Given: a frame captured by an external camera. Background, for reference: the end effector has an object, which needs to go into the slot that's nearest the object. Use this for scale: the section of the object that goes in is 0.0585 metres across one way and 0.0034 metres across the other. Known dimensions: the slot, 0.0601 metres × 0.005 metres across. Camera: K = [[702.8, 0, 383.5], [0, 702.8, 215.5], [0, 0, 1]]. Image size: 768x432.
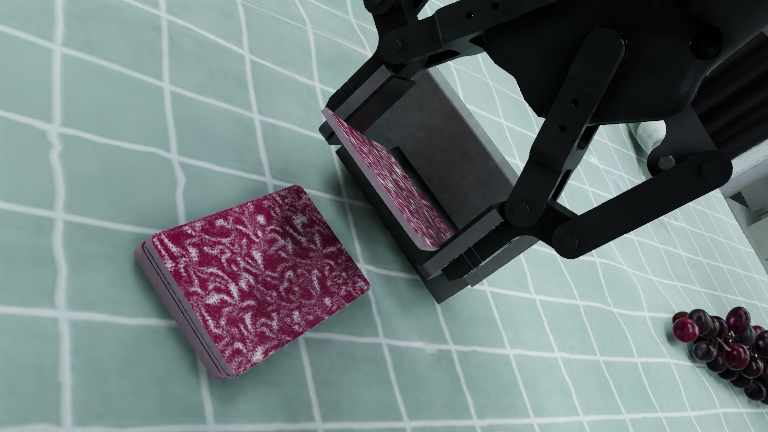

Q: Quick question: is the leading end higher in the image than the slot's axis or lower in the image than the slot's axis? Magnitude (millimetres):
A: higher, 2.4 mm

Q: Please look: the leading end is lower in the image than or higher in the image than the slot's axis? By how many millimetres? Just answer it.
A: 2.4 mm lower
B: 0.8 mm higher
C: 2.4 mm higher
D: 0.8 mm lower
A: C

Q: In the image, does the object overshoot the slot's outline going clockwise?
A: No.

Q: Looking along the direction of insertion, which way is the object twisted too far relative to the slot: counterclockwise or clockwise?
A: counterclockwise

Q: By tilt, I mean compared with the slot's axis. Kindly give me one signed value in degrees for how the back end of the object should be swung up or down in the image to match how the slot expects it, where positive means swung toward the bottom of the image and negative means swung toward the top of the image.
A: +8°

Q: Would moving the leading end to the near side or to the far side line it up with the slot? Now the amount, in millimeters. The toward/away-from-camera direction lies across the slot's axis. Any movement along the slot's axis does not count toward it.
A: near side, 0.3 mm

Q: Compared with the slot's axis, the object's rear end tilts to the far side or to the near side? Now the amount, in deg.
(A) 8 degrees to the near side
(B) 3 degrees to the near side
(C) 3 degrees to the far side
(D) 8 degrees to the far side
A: A

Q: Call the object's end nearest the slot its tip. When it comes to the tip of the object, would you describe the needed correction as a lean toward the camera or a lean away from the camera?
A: Toward
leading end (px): (421, 197)
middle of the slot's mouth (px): (430, 199)
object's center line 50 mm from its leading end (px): (396, 186)
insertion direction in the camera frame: [0.32, -0.11, 0.94]
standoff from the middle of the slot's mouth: 12.2 mm
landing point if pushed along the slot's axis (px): (428, 194)
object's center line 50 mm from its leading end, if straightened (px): (385, 208)
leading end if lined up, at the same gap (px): (423, 202)
